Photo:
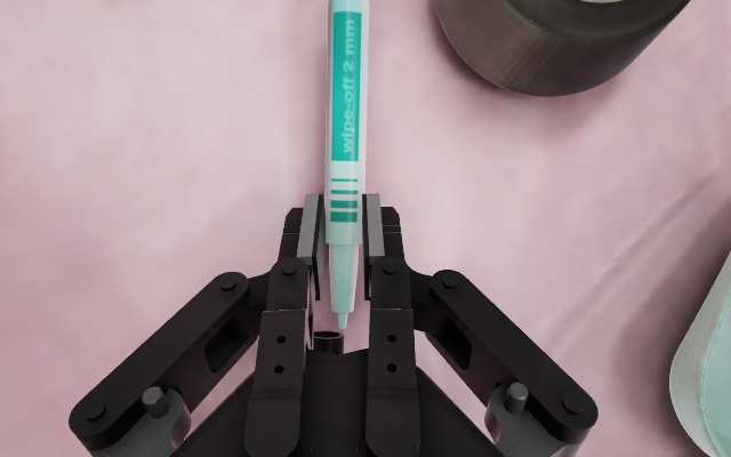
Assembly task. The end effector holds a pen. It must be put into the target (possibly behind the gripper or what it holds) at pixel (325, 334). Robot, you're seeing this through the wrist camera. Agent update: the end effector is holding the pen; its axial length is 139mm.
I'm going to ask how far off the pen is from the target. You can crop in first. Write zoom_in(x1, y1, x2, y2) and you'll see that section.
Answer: zoom_in(270, 250, 390, 370)
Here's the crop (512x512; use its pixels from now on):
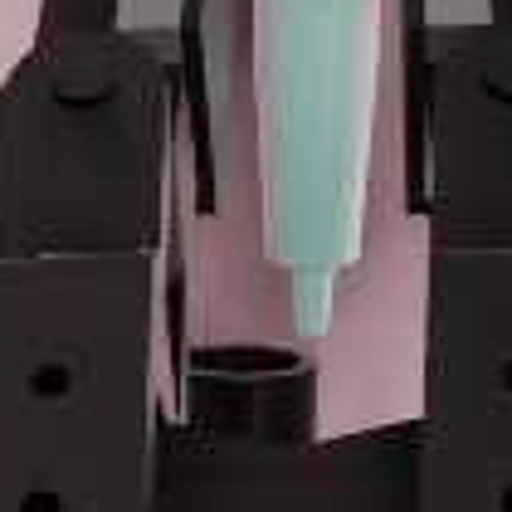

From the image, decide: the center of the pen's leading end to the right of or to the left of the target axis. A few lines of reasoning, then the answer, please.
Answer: Leading end at (310, 335), target at (240, 360)
Gap along the axis ≈ 3.6 mm
Pushed straight in, it lands at (309, 372)
Its miss has a component of 69.9 px to the right
Scale that way ≈ 10.02 px/mm
Offset = 69.9 / 10.02 = 7.0 mm
So: Right

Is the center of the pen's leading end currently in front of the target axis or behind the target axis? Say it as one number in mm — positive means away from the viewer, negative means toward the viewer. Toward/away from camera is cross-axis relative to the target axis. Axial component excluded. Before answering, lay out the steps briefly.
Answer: Leading end at (310, 335), target at (240, 360)
Gap along the axis ≈ 3.6 mm
Pushed straight in, it lands at (309, 372)
Its miss has a component of 11.2 px toward the viewer
Scale that way ≈ 2.28 px/mm
Offset = 11.2 / 2.28 = 4.9 mm
So: -4.9

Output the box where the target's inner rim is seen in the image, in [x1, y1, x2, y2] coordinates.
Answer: [179, 346, 300, 374]

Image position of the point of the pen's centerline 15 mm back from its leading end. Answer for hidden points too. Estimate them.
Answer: (313, 187)

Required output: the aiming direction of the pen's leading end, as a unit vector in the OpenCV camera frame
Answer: [-0.02, 0.99, 0.11]

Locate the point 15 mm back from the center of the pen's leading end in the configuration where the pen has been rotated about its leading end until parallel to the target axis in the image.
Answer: (315, 184)
